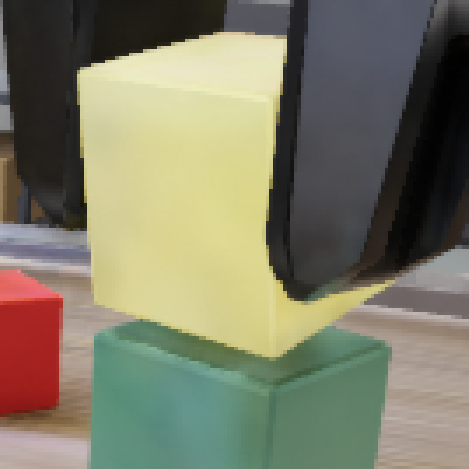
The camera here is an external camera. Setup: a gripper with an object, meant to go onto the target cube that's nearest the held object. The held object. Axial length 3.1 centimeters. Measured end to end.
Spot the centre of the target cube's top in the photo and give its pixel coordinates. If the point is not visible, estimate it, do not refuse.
[247, 334]
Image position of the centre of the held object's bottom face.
[249, 292]
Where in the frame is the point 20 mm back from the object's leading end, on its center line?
[246, 143]
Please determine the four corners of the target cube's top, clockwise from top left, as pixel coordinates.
[90, 328], [227, 294], [397, 341], [273, 387]
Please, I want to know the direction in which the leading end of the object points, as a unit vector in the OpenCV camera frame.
[0.01, 0.88, 0.47]
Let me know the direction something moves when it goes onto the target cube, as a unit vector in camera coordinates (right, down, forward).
[-0.10, 0.94, 0.31]
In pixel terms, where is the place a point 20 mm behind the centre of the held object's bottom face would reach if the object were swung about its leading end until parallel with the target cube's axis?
[263, 139]
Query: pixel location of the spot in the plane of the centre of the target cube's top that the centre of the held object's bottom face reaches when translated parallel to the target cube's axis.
[245, 335]
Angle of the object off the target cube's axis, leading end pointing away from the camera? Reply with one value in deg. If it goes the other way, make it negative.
+9.6
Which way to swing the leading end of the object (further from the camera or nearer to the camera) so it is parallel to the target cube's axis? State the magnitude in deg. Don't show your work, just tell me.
Nearer, 9.6 degrees
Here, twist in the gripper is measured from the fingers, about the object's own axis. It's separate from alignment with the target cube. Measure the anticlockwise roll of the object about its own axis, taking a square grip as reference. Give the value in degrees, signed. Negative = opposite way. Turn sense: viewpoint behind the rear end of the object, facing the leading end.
-0.2
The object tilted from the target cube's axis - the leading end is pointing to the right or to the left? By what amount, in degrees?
Right, 5.9 degrees
